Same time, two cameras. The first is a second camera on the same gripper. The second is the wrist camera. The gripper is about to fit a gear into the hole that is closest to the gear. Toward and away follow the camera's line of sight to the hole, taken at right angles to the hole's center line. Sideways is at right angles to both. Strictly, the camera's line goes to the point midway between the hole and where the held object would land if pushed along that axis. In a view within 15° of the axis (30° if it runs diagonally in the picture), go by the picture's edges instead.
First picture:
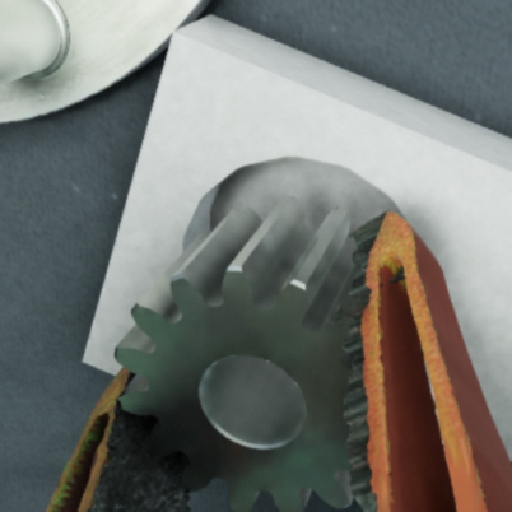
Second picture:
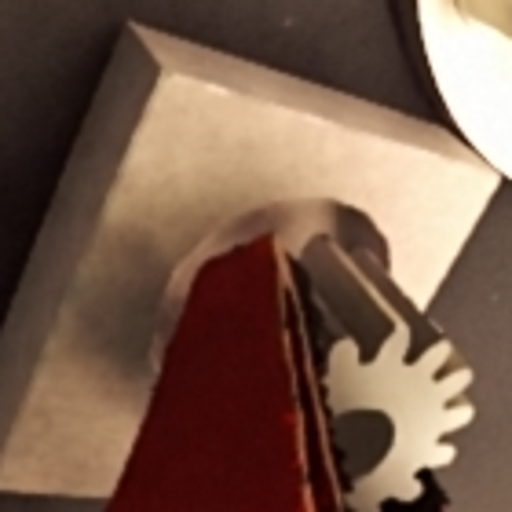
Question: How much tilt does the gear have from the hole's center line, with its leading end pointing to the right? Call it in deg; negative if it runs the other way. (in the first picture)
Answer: +2
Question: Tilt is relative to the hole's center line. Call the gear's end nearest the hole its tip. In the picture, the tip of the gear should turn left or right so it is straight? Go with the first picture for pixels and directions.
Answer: left
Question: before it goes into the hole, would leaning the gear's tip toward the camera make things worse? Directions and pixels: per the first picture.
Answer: yes
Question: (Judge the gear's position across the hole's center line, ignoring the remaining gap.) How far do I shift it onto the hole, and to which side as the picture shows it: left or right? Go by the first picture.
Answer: 2.7 mm to the left
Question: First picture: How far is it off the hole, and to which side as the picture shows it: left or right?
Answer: 2.7 mm to the right
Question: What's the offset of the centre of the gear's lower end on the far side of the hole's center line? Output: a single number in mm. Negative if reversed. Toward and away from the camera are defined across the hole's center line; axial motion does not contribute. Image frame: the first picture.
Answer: +2.4
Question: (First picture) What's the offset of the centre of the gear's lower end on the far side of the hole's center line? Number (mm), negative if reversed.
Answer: +2.4
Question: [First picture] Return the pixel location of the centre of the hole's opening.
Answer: (301, 276)
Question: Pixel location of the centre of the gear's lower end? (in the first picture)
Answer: (301, 313)
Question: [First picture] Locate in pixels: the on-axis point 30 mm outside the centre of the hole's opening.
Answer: (255, 367)
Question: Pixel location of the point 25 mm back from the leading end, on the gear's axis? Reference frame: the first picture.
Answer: (253, 401)
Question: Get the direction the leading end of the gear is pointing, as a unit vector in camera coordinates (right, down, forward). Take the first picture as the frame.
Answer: [0.24, -0.41, 0.88]
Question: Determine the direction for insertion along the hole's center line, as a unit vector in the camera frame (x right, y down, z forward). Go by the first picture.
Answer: [0.19, -0.38, 0.90]
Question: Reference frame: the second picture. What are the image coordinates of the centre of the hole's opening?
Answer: (278, 308)
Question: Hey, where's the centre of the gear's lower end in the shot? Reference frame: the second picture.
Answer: (276, 345)
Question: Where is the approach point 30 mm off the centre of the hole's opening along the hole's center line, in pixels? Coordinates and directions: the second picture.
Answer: (363, 431)
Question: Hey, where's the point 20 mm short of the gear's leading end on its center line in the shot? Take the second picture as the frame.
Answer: (328, 426)
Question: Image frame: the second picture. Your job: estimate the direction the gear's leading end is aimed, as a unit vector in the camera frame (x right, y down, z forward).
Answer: [-0.39, -0.38, 0.84]
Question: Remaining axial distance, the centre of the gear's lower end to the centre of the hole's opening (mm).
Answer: 7.1 mm
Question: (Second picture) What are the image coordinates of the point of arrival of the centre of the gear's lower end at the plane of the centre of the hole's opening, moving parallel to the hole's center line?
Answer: (259, 318)
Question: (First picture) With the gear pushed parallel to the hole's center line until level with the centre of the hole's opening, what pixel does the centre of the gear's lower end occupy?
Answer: (310, 294)
